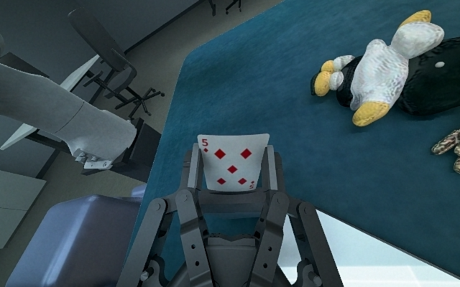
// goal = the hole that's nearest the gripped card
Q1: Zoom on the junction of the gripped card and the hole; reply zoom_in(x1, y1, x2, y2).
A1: zoom_in(190, 100, 290, 200)
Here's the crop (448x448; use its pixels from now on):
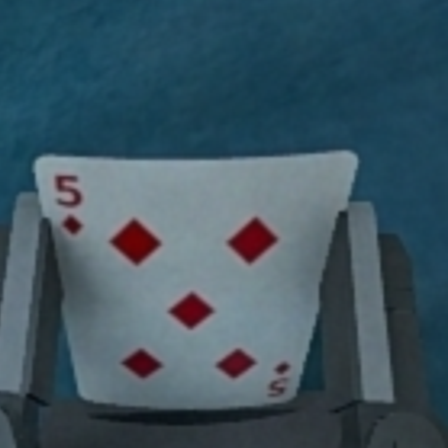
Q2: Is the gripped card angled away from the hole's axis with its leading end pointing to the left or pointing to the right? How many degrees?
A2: 4° left
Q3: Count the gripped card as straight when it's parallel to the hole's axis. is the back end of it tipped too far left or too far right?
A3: right
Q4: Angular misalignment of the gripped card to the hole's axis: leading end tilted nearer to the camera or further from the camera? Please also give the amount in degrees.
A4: 0°
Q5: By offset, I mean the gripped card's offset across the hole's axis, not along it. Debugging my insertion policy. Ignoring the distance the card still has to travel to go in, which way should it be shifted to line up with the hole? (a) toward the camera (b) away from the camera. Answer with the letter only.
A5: a
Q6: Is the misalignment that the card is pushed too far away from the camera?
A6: Yes
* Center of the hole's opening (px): (194, 418)
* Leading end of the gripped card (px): (187, 404)
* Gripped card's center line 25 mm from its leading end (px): (189, 352)
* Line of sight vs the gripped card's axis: 27°
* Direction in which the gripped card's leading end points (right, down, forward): [-0.01, 0.70, 0.71]
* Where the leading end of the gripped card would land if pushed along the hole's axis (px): (188, 410)
